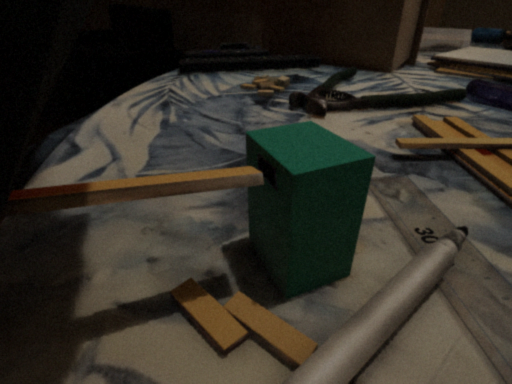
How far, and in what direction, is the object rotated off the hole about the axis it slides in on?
12 degrees counterclockwise
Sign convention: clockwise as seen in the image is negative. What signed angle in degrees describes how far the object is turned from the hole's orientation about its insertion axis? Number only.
12
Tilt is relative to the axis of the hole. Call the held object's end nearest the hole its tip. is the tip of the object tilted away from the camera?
yes
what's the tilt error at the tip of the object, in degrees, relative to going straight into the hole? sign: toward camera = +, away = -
-2°
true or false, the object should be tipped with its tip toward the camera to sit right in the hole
true
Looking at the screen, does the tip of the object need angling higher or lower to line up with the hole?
Higher
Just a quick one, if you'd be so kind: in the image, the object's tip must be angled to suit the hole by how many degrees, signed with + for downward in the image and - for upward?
-5°
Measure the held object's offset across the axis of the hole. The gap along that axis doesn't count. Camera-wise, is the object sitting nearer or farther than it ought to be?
nearer
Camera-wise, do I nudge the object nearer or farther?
farther
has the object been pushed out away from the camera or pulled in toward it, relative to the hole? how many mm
pulled in toward the camera, 1.8 mm
